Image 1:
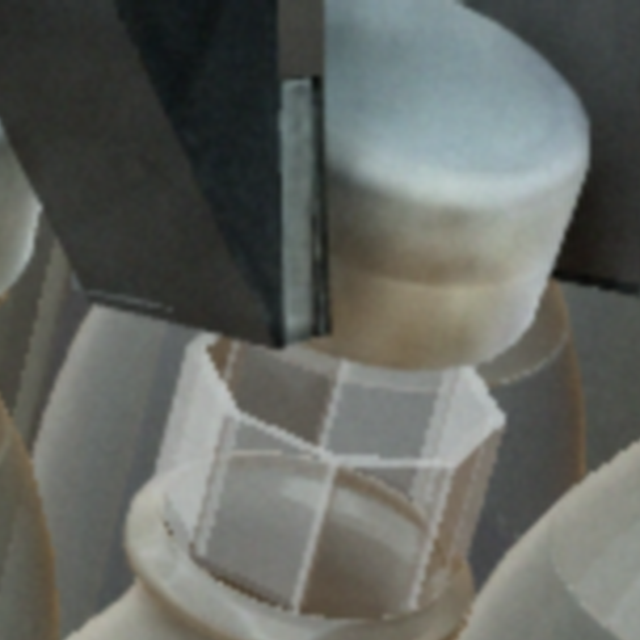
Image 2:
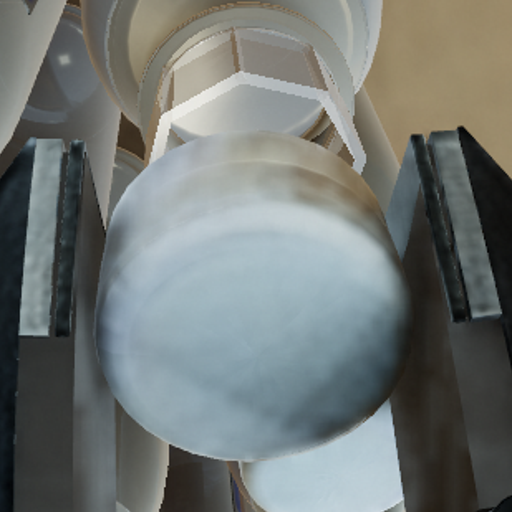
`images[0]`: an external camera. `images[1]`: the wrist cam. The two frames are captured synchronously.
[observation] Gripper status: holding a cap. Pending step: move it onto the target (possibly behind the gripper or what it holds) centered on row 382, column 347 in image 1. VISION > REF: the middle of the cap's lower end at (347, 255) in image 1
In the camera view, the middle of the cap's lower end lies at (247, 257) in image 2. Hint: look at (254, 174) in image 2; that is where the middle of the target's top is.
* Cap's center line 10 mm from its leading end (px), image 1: (383, 156)
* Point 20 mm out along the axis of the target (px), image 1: (404, 174)
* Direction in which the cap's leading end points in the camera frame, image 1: [-0.30, 0.77, 0.56]
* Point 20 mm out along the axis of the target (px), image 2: (270, 277)
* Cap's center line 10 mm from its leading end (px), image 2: (252, 307)
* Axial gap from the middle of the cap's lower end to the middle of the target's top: 8.6 mm
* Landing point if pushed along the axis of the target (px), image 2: (242, 216)
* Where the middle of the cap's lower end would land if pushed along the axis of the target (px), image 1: (323, 343)
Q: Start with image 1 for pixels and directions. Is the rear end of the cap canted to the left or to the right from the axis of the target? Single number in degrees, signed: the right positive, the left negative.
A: 4
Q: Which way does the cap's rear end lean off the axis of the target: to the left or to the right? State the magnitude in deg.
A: 4° right
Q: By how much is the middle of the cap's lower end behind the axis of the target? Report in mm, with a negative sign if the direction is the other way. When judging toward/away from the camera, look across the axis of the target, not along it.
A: 5.4
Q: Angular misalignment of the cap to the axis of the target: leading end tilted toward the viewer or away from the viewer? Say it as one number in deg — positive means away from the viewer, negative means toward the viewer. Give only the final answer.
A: 3
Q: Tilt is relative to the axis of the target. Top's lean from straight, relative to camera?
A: 3° toward the camera.
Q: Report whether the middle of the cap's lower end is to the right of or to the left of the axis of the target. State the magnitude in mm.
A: 2.8 mm left
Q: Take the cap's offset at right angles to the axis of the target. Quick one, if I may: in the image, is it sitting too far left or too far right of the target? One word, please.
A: left
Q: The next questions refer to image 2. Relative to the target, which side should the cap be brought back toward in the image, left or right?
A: Right
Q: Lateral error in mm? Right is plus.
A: -2.1 mm
